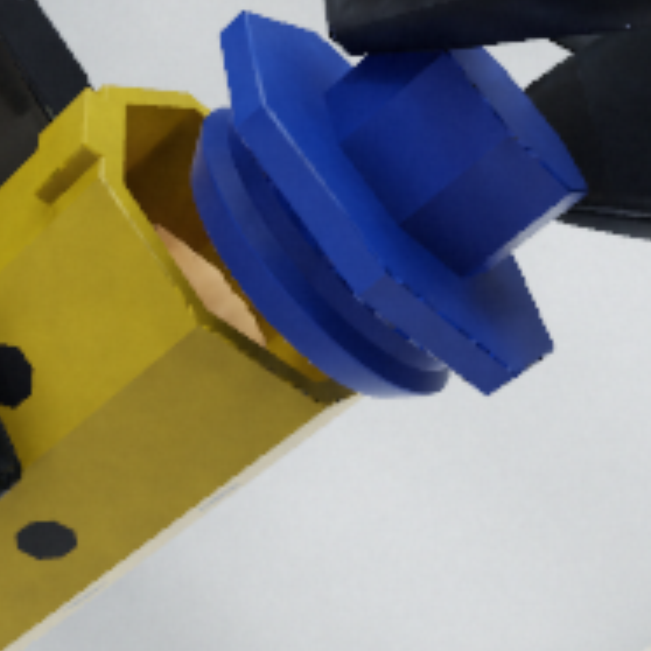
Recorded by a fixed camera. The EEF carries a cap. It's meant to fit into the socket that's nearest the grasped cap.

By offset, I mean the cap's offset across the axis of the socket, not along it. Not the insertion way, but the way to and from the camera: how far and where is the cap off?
10.9 mm too close to the camera

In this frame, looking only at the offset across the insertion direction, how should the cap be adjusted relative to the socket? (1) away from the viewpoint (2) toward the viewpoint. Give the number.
1

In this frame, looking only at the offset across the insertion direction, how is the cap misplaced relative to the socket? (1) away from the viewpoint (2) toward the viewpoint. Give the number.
2

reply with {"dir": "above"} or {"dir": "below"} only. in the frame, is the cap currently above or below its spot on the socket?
{"dir": "below"}

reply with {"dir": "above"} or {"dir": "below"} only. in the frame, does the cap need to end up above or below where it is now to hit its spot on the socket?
{"dir": "above"}

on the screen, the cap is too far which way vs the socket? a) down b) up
a

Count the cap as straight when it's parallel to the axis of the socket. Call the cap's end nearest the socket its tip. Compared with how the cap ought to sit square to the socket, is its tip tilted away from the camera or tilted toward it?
Toward it
